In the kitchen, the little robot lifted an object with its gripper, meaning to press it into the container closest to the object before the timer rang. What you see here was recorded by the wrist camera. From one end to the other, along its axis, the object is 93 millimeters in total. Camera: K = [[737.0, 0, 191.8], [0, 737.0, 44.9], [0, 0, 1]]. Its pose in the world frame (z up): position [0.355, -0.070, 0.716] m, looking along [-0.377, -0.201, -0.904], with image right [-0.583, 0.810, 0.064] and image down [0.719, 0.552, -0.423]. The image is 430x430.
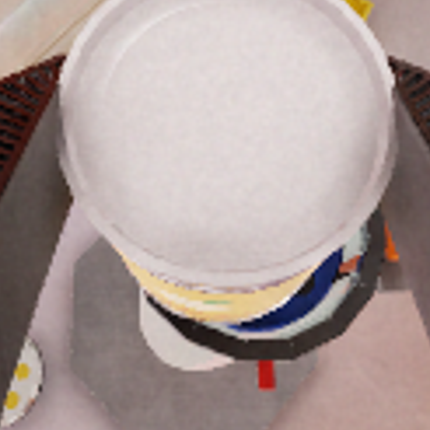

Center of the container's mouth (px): (257, 219)
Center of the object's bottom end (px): (219, 213)
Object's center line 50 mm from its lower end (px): (222, 168)
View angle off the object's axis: 12°
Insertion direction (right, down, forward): [-0.06, 0.42, 0.90]
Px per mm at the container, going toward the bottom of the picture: 3.4
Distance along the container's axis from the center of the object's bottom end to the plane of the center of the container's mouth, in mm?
Unclear when looking along the axis: probably 0 to 11 mm. A look from the side would help.
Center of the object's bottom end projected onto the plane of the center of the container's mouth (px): (218, 215)
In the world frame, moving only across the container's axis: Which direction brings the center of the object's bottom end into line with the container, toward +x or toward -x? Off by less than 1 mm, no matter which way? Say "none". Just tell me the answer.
-x
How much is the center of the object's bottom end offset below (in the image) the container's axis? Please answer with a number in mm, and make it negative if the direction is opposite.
-1
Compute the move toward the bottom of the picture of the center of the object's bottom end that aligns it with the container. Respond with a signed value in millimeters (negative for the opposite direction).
1
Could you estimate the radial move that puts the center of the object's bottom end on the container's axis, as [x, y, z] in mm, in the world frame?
[-6.2, 9.9, 0.0]
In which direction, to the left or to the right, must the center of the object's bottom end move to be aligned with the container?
Right
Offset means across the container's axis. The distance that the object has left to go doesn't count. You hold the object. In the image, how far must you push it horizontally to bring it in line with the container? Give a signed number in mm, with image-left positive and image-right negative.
-12 mm
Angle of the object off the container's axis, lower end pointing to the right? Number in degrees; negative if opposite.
5
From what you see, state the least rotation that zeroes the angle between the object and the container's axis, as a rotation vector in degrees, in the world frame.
[-4, -3, 0]
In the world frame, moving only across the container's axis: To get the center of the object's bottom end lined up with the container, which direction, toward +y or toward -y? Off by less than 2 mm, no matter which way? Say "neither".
+y
